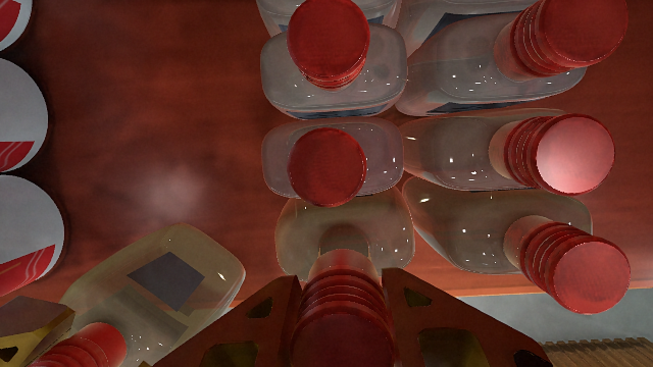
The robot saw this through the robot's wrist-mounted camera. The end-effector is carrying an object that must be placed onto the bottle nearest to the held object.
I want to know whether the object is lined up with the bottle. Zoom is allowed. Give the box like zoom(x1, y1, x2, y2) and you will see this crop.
zoom(260, 197, 430, 367)
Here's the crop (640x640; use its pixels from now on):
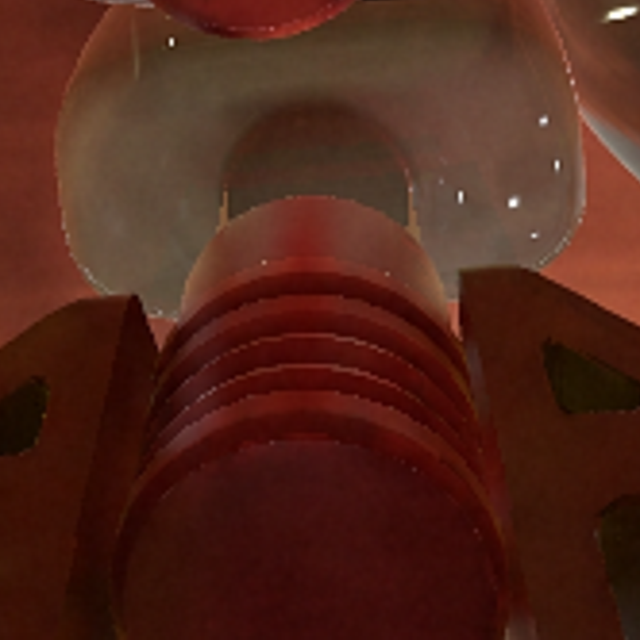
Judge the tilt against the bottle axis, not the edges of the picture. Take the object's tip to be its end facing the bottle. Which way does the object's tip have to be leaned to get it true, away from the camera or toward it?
Away
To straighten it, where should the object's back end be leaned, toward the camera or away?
It should be leaned toward the camera.
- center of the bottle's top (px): (317, 303)
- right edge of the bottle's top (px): (432, 305)
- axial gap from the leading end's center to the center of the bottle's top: 3.6 mm
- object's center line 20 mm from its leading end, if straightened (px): (312, 425)
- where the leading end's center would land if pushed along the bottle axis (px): (314, 301)
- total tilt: 5°
